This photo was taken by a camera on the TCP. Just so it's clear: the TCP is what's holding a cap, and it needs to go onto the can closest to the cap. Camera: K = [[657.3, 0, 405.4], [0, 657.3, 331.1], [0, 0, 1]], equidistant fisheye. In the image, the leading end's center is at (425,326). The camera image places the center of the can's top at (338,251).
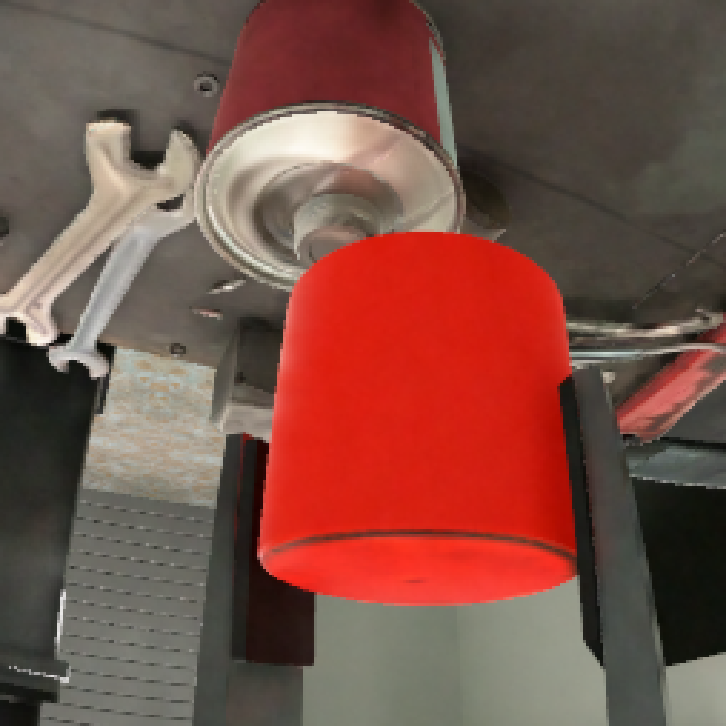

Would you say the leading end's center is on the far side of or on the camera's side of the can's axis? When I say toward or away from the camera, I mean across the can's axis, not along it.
Camera's side
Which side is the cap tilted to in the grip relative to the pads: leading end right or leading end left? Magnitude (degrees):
0 degrees
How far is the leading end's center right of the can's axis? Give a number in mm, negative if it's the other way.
19.4
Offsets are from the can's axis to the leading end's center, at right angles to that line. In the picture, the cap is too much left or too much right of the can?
Too much right
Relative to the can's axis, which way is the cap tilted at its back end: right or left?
Left
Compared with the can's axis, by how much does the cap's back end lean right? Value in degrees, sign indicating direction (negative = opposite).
-3
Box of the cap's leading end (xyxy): [287, 231, 563, 393]
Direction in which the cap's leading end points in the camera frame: [0.02, -0.82, 0.57]
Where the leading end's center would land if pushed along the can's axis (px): (418,212)
